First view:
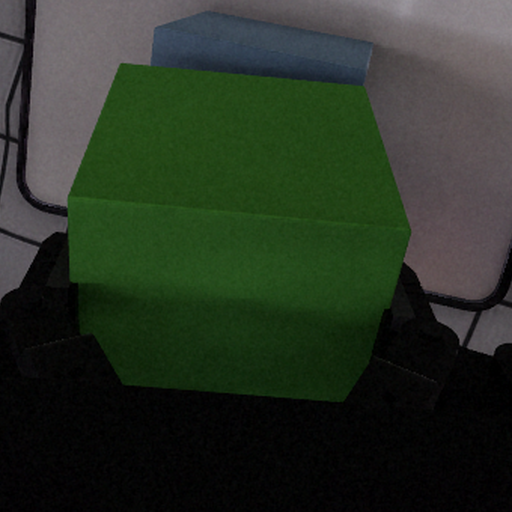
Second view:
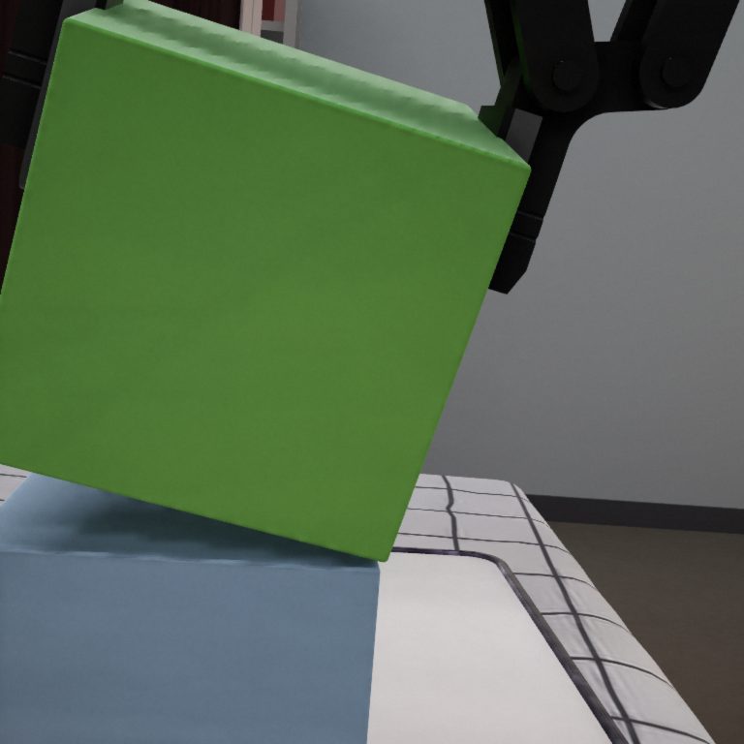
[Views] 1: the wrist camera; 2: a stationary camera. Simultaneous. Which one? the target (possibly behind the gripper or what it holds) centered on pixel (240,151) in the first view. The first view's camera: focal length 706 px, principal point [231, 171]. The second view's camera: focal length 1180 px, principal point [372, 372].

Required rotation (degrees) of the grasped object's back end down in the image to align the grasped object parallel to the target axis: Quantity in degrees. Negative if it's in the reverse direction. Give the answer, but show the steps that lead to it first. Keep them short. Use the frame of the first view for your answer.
Leading end at [232, 175]
50 mm back along its center line: [228, 278]
If it were straight, that would be at [190, 234]
The difference has a component of 45.6 px down in the image
At about 3.65 px/mm, that's 45.6 / 3.65 = 12.5 mm
Its back end leans asin(12.5 / 50) = 14° that way, so its leading end points up in the image
=> -14
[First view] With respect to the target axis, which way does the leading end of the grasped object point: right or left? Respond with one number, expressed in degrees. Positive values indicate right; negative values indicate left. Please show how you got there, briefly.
Leading end at [232, 175]
50 mm back along its center line: [228, 278]
If it were straight, that would be at [190, 234]
The difference has a component of 35.0 px right
At about 3.87 px/mm, that's 35.0 / 3.87 = 9.0 mm
Its back end leans asin(9.0 / 50) = 10° that way, so its leading end points left
=> -10
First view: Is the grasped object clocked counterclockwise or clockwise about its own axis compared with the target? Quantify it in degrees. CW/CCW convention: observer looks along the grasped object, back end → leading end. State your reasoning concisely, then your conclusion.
Across its leading end, its midline runs from [118, 165] to [344, 185]
Matched to the target, that would run from [119, 160] to [343, 189]
So it's rolled about 3° counterclockwise
=> 3° counterclockwise
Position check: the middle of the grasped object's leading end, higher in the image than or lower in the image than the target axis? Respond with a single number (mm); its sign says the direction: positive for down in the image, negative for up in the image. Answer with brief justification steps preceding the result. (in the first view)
Leading end at [232, 175], target at [240, 151]
Gap along the axis ≈ 15.0 mm
Pushed straight on, it lands at [241, 162]
Its miss has a component of 10.2 px down in the image
Scale that way ≈ 2.87 px/mm
Offset = 10.2 / 2.87 = 3.6 mm
=> 3.6
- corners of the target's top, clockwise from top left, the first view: [153, 25], [369, 68], [322, 272], [127, 224]
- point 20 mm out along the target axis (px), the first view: [227, 168]
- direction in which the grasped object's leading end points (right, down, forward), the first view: [0.02, -0.52, 0.85]
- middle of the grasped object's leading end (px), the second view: [197, 430]
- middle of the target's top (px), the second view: [188, 502]
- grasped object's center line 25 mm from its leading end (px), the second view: [232, 311]
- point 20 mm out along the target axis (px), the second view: [194, 402]
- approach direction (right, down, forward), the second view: [-0.08, 0.99, 0.12]
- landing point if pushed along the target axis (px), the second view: [192, 507]
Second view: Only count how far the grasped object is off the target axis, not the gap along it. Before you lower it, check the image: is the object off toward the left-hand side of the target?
No
